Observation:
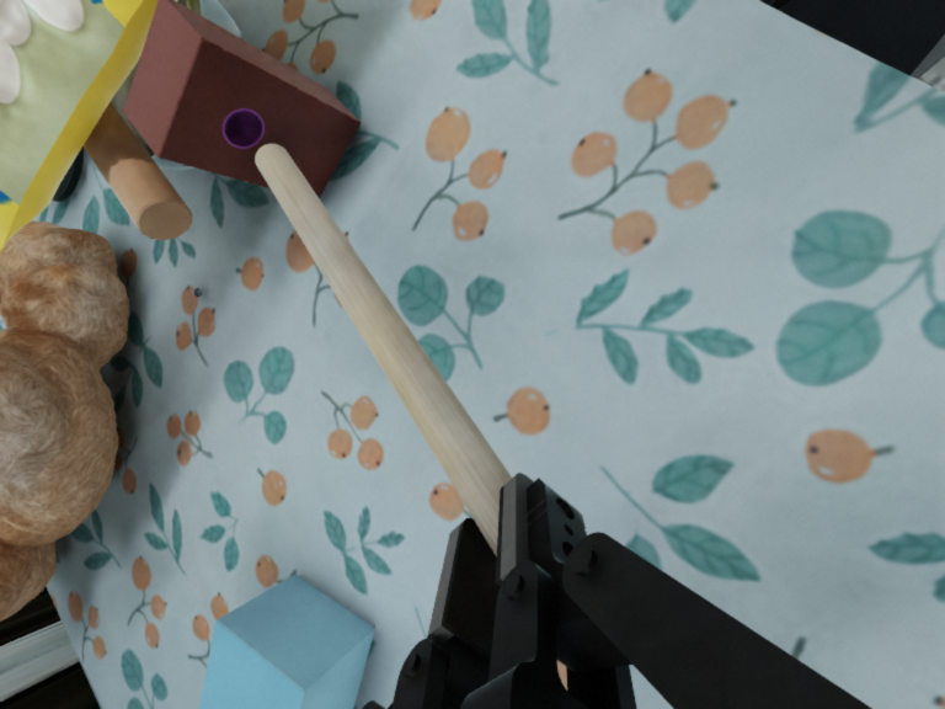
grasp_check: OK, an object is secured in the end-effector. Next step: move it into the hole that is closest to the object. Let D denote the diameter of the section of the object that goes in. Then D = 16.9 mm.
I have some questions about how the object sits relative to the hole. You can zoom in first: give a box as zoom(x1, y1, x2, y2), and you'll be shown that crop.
zoom(170, 80, 350, 260)
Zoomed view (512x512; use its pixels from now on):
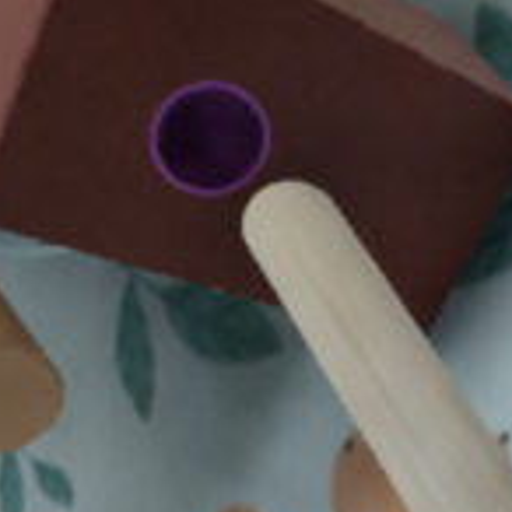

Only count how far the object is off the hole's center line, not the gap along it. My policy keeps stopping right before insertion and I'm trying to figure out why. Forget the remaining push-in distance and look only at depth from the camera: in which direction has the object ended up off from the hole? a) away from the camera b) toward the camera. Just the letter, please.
a

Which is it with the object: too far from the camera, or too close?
Too far from the camera, 7 mm.

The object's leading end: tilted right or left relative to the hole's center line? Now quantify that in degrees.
5° right

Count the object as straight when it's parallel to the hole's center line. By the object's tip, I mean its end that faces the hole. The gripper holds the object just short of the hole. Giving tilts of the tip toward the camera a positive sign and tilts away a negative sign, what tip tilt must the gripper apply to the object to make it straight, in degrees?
+9°

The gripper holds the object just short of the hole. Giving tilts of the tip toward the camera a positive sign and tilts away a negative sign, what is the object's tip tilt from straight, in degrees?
-9°
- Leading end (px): (291, 224)
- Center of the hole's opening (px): (211, 140)
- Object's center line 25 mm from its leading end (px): (341, 301)
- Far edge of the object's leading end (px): (320, 259)
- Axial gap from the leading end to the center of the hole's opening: 19 mm
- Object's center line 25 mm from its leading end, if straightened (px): (364, 309)
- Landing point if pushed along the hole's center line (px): (238, 163)
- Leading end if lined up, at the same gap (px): (265, 202)
